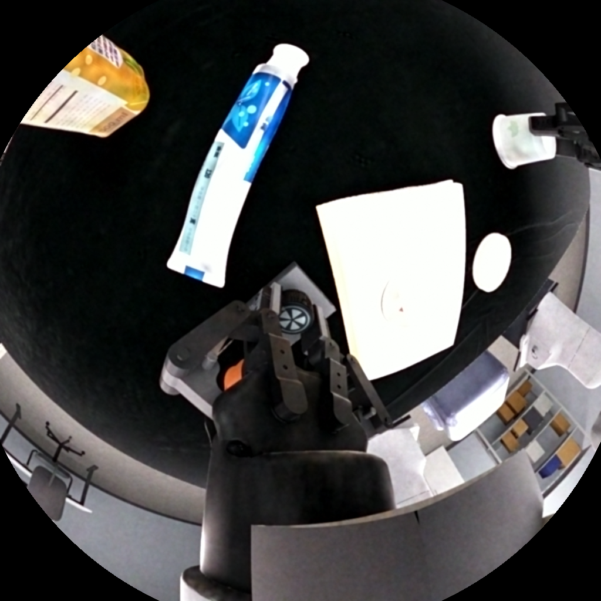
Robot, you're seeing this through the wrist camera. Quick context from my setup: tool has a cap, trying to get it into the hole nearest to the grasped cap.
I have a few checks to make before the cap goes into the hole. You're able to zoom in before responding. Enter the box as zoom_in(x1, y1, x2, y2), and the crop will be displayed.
zoom_in(240, 250, 340, 350)
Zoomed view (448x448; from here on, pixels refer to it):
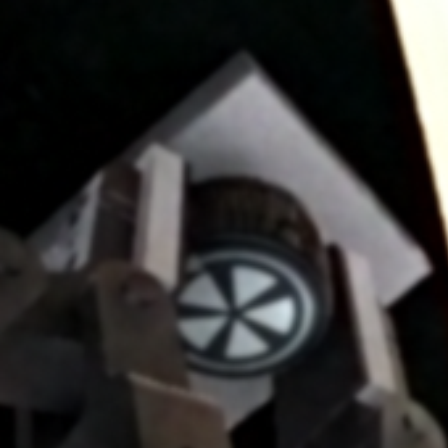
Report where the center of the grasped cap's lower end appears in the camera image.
(233, 253)
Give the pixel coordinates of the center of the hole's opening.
(229, 263)
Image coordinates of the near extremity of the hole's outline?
(205, 178)
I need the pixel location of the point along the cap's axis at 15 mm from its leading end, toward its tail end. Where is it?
(234, 308)
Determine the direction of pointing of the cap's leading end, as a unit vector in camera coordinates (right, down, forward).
[-0.04, -0.57, 0.82]
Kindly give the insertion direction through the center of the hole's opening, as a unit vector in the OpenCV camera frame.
[-0.16, -0.44, 0.88]
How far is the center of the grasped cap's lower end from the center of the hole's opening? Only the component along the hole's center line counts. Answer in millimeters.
15.2 mm
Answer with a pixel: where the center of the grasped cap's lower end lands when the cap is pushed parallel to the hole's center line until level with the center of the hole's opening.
(223, 216)
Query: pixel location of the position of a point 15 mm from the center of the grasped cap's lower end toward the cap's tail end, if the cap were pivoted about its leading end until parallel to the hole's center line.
(245, 296)
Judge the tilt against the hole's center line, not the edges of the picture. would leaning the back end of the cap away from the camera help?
no
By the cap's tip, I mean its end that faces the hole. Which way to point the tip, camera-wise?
Away from the camera.
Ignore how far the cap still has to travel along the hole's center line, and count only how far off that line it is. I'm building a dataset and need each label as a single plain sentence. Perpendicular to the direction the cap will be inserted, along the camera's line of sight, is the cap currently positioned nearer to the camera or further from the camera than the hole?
It is positioned nearer to the camera.
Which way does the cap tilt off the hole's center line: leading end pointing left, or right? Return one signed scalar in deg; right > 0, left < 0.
+9
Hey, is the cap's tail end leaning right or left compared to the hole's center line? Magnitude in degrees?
left, 9°
